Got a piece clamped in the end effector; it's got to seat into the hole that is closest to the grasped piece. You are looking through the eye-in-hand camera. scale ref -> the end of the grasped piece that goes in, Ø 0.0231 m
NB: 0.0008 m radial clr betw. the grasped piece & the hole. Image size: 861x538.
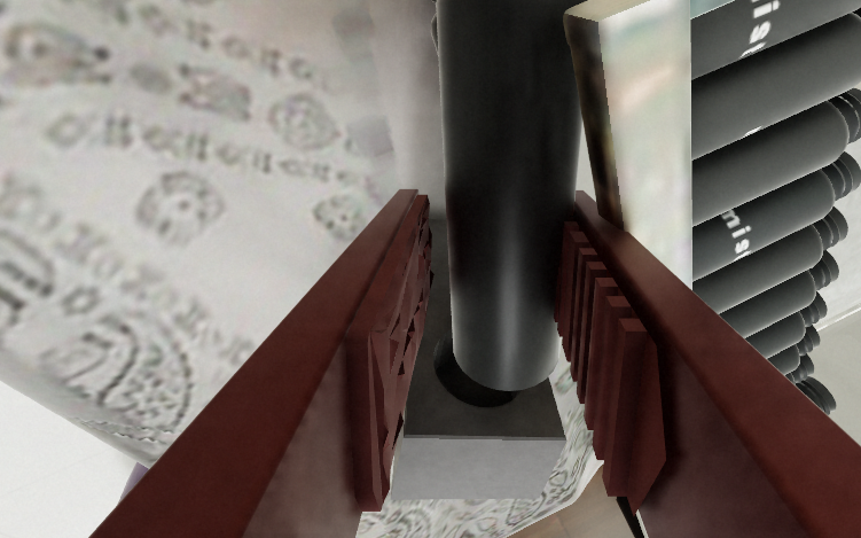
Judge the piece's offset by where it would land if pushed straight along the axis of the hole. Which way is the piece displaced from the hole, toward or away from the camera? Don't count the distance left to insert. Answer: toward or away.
toward
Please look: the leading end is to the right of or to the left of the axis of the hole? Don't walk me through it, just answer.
right
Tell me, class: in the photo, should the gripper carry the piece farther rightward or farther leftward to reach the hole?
It should carry it farther leftward.
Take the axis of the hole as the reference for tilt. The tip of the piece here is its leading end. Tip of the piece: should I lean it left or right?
Left.
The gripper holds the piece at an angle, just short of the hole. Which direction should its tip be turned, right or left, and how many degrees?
Left, 12 degrees
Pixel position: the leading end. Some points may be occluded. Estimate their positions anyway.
x=506, y=347
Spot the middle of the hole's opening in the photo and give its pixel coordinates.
x=480, y=361
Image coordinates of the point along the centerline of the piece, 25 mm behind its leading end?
x=508, y=253
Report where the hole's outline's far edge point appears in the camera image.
x=491, y=327
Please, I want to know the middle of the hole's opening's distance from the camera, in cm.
11.5 cm
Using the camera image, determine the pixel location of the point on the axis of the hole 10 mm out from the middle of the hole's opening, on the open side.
x=488, y=334
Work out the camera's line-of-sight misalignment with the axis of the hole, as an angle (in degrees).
41°
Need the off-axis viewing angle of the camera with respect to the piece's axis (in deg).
42°
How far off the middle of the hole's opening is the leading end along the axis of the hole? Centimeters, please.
1.81 cm
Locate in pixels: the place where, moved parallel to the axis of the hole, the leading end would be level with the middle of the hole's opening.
x=488, y=401
